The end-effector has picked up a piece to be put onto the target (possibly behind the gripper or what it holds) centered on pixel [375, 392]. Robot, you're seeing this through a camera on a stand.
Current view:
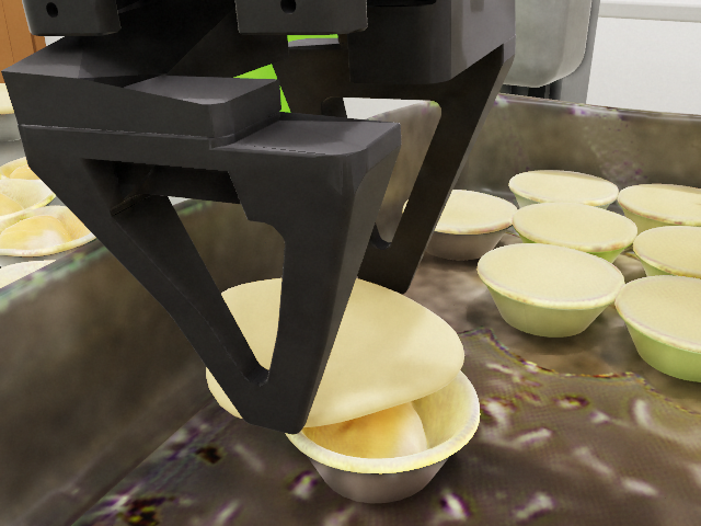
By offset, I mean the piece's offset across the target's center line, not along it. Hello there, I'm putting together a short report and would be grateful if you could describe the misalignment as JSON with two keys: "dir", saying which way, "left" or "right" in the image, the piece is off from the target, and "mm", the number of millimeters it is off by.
{"dir": "left", "mm": 11.3}
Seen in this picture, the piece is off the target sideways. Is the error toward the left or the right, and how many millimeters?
Toward the left, 11.3 mm
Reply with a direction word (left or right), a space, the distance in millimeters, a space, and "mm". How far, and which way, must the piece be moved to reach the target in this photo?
right 11.3 mm
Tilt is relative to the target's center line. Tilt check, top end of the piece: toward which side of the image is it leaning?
Left
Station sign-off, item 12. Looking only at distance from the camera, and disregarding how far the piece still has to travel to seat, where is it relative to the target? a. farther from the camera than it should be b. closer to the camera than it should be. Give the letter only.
a
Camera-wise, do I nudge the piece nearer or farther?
nearer
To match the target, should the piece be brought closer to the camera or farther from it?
Closer
